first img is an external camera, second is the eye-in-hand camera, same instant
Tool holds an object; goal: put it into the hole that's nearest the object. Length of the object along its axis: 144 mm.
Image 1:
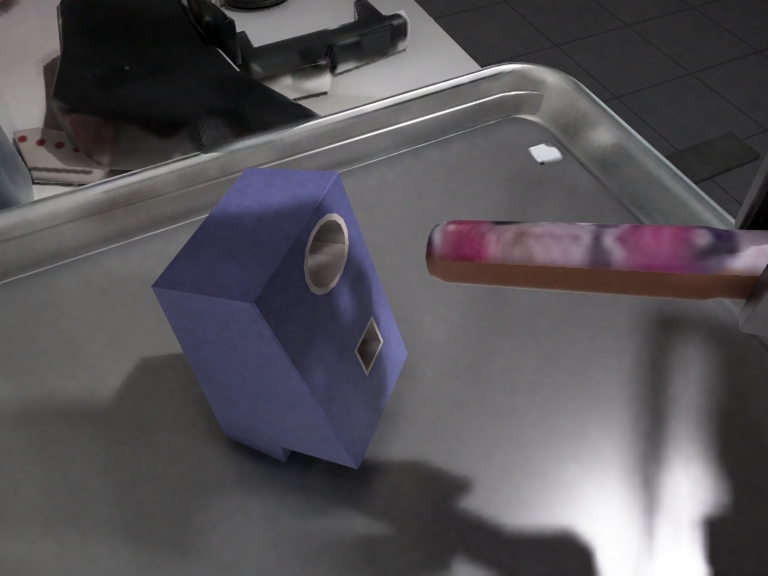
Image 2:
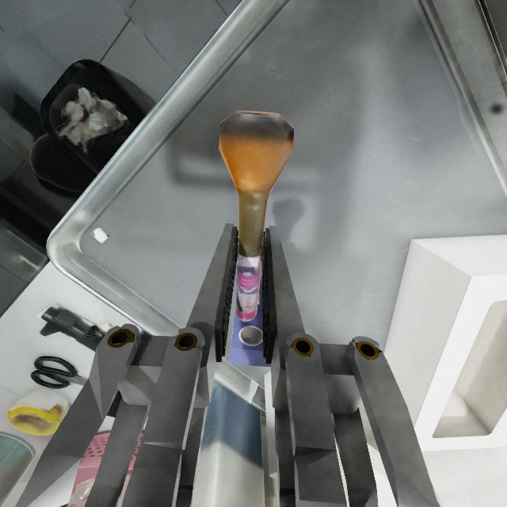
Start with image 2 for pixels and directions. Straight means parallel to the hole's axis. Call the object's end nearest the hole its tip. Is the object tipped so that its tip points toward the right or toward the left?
Its tip points toward the right.
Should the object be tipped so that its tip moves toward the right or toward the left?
Its tip should move toward the left.
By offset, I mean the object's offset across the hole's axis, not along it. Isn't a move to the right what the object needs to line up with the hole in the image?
Yes
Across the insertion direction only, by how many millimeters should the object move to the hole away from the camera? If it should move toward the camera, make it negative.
-1.7 mm
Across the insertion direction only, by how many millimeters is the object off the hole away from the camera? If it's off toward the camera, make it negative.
+1.7 mm
